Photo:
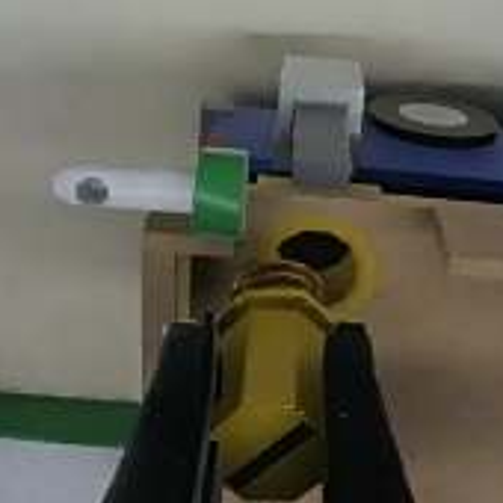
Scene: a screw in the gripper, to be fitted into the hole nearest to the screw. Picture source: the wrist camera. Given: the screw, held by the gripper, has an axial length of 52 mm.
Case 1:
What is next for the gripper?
Move the screw 7 mm to the right and 4 mm further from the camera. Then guide it straight in.
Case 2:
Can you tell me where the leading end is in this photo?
[278, 289]
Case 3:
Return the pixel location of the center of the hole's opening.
[313, 273]
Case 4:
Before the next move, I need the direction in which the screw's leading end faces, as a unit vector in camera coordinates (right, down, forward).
[0.05, -0.47, 0.88]
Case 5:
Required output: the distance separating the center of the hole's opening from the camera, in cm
19.0 cm
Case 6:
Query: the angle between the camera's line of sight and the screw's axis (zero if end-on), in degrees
29°
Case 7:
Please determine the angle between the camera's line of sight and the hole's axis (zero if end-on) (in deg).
28°
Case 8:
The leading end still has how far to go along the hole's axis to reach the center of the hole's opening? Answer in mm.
15 mm
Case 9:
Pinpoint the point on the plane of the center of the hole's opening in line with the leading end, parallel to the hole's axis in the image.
[280, 256]
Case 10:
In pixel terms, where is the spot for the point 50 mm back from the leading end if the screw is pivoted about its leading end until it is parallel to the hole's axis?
[267, 448]
